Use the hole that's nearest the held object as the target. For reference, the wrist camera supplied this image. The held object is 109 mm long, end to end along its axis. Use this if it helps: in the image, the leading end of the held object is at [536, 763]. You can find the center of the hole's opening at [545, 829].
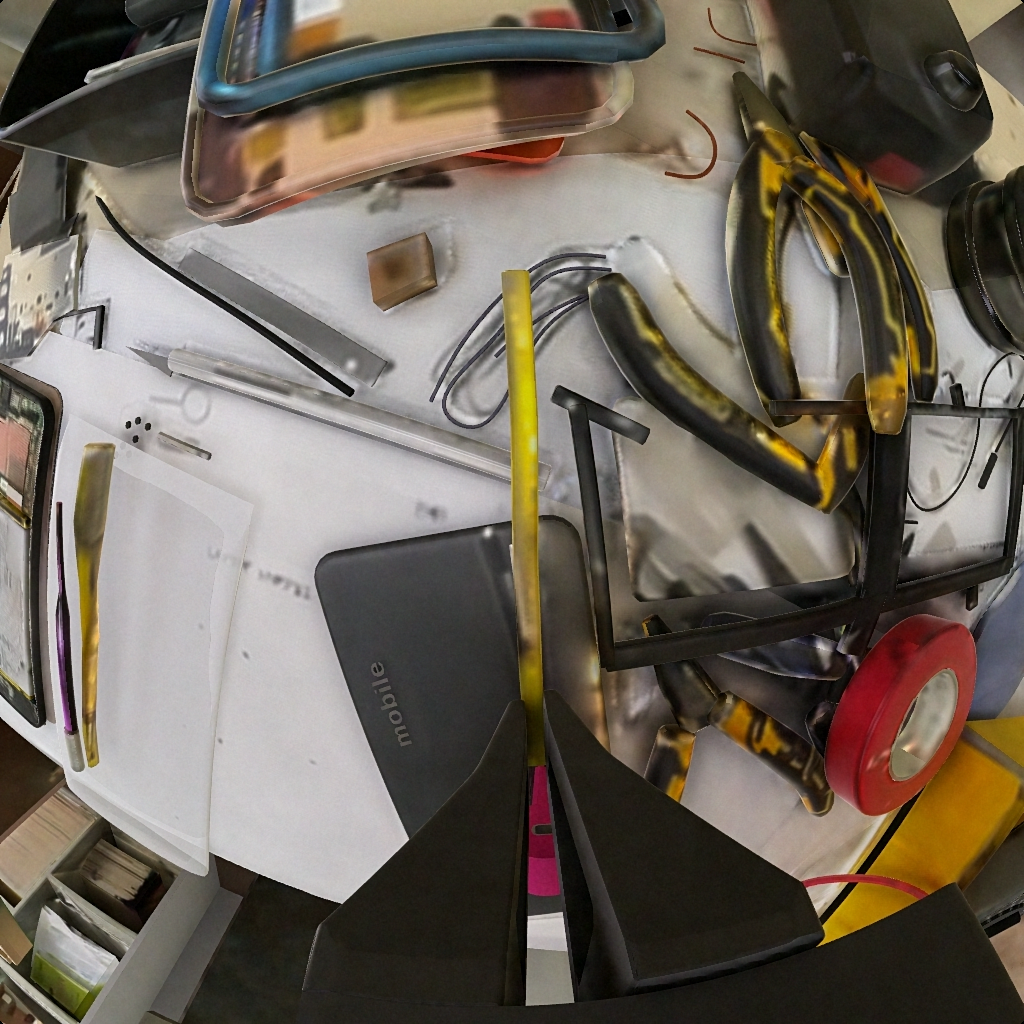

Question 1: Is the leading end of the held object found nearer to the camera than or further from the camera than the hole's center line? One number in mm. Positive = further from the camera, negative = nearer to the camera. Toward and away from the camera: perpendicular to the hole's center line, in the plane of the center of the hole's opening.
0.5

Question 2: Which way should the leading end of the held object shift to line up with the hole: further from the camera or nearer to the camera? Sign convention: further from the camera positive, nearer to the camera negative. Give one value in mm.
-0.5

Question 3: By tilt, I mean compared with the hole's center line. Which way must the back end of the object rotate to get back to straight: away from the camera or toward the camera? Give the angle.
Away from the camera, 5.7°

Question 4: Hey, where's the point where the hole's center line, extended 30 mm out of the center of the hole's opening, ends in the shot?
[541, 745]

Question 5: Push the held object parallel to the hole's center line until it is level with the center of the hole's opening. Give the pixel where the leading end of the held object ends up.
[540, 828]

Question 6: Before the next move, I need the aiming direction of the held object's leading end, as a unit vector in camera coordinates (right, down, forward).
[0.05, 0.96, 0.27]

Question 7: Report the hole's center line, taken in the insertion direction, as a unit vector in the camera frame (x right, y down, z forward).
[0.07, 0.98, 0.17]

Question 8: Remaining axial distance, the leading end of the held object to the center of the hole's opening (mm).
23.8 mm

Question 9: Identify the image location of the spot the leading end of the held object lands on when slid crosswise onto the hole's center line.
[542, 764]

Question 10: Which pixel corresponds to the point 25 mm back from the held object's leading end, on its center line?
[533, 683]

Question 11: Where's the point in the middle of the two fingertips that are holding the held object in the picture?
[534, 715]

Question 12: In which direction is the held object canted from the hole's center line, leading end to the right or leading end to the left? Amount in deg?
1.1 degrees left
